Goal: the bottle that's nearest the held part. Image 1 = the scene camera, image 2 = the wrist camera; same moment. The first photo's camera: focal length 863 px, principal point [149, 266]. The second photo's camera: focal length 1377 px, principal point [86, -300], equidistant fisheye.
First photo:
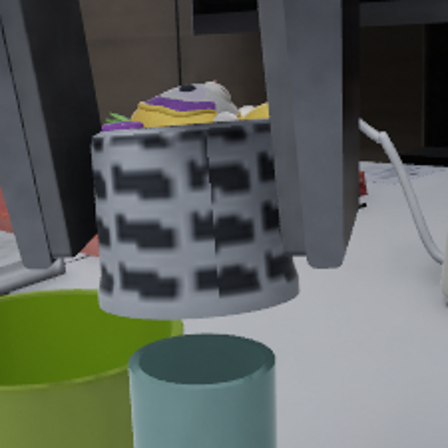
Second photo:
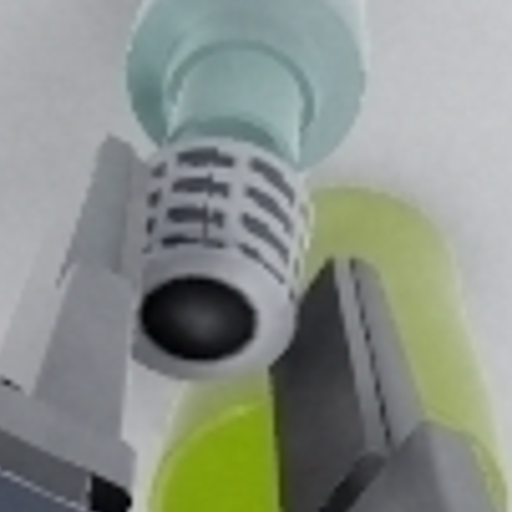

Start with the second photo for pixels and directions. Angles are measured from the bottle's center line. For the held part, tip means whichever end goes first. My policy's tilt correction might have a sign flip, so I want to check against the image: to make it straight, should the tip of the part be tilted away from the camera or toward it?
The tip should be tilted away from the camera.

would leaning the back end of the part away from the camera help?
no

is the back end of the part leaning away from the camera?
yes

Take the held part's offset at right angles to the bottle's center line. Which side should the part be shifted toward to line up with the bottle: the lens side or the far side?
the lens side

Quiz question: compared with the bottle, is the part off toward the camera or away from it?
Away from it

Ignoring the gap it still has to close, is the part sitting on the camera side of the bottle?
No
